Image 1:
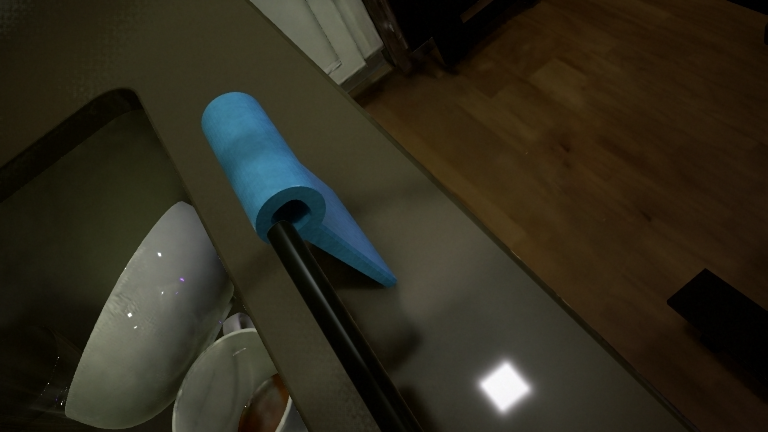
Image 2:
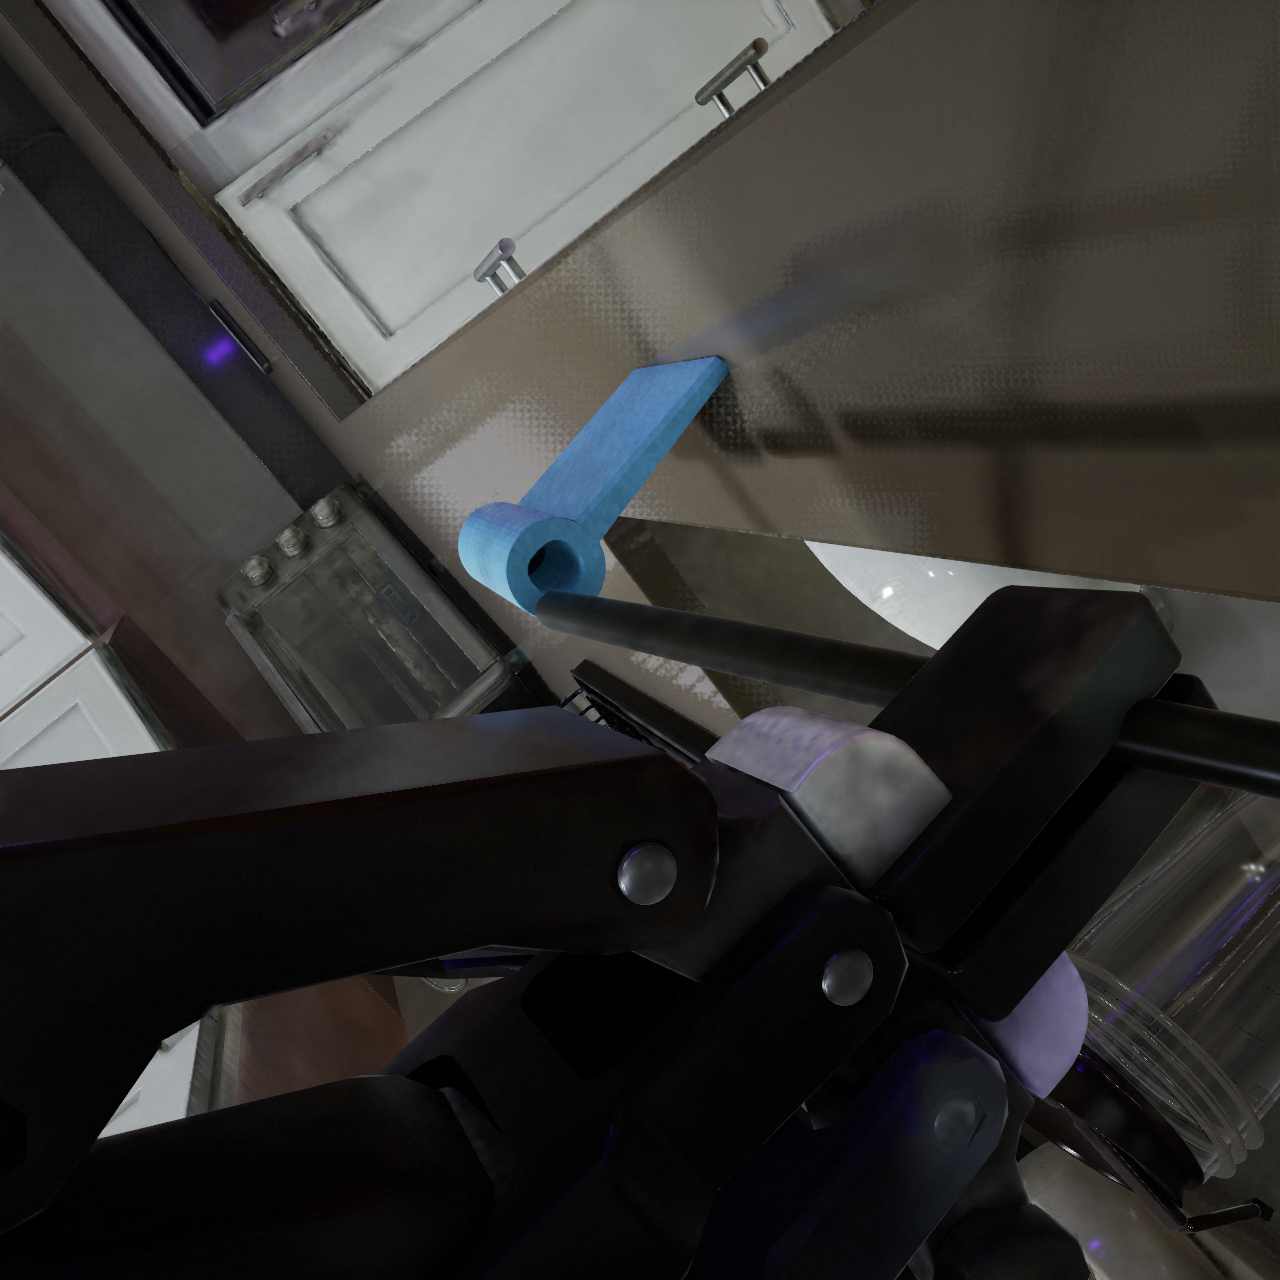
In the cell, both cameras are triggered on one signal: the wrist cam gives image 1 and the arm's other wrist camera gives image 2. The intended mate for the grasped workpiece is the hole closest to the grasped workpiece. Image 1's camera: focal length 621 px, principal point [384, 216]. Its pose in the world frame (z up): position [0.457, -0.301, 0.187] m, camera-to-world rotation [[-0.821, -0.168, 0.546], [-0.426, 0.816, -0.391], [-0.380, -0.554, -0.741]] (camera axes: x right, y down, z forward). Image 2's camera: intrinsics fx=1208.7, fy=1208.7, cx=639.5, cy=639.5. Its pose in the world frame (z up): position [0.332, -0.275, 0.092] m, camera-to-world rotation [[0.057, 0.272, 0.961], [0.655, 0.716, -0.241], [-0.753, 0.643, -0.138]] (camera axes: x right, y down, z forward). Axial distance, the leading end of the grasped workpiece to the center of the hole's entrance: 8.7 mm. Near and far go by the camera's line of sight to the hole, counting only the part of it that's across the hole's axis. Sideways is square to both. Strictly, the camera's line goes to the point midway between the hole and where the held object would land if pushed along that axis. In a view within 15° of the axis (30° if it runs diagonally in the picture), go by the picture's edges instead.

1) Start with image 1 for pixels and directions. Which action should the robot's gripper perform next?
Swing the grasped workpiece's back end 6 deg toward the camera, pivoting on its leading end. Shift the grasped workpiece 5 mm right and 7 mm away from the camera. Then guide it straight in.
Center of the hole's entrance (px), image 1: [291, 217]
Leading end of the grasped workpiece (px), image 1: [278, 229]
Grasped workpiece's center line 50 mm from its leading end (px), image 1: [362, 366]
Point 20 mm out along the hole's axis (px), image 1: [316, 259]
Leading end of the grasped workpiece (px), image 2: [551, 609]
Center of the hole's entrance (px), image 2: [556, 569]
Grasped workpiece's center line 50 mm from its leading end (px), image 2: [642, 628]
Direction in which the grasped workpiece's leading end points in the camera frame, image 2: [-0.39, -0.09, 0.92]
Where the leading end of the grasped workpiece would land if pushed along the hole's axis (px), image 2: [542, 603]
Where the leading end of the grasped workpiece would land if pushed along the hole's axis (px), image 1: [268, 211]
